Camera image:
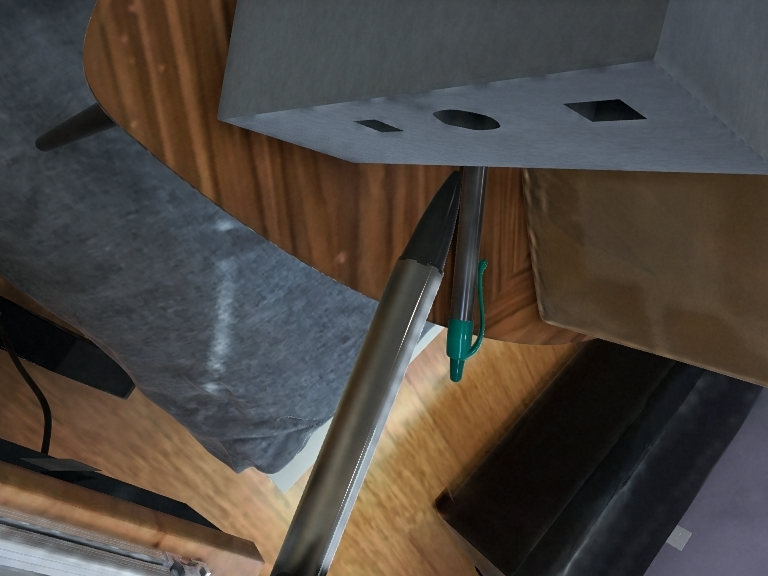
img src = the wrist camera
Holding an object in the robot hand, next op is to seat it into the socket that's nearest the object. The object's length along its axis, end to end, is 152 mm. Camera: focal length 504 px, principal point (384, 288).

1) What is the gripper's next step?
Swing the object's rear end 9 degrees right and 12 degrees away from the camera, pivoting on its leading end. Shift the object 0.0023 m towards the camera. Then slide it straight in.

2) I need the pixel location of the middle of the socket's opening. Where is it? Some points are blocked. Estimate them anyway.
(466, 120)

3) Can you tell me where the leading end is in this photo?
(457, 172)

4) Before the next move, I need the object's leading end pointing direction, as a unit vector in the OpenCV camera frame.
[0.37, -0.92, 0.10]

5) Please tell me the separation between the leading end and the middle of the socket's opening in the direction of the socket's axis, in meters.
0.0087 m

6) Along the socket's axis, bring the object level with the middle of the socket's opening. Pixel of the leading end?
(468, 124)
